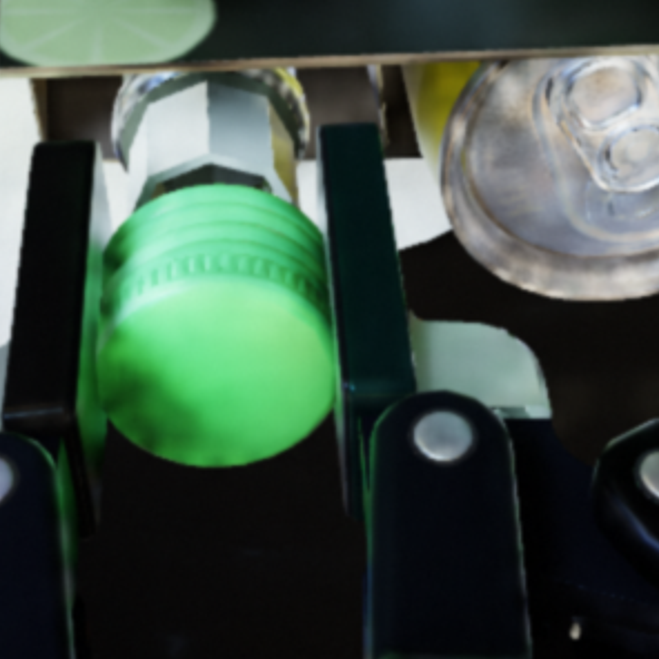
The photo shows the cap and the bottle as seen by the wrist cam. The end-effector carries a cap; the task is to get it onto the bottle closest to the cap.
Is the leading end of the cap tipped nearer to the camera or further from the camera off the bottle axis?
further
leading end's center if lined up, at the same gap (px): (217, 299)
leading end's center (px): (217, 272)
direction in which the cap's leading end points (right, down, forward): [-0.06, -0.48, 0.88]
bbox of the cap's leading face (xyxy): [99, 176, 333, 361]
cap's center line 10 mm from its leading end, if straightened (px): (219, 340)
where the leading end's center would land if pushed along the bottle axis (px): (214, 193)
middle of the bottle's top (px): (214, 219)

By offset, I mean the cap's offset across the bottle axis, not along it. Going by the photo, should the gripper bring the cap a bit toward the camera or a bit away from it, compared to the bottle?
A bit away from the camera, 4 mm.

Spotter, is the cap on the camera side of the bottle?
Yes
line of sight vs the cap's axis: 38 degrees
